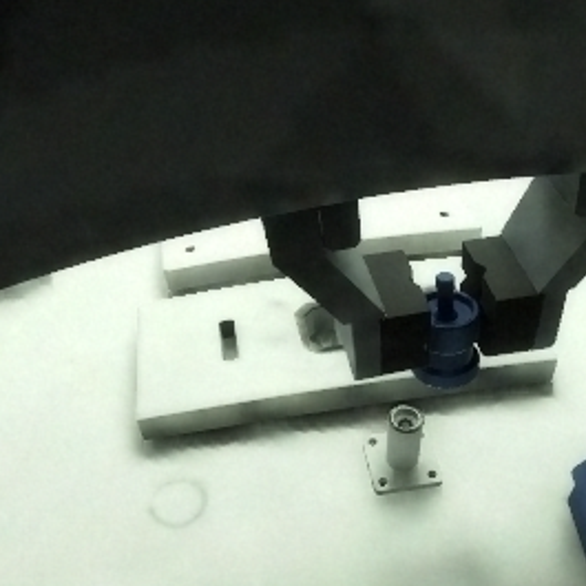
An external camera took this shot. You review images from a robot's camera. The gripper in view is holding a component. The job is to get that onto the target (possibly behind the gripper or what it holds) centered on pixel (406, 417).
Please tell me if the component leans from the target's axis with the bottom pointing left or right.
right
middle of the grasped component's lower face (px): (444, 366)
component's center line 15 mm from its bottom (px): (445, 308)
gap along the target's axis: 17.3 mm
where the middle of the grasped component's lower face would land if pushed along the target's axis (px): (436, 420)
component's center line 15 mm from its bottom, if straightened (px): (450, 310)
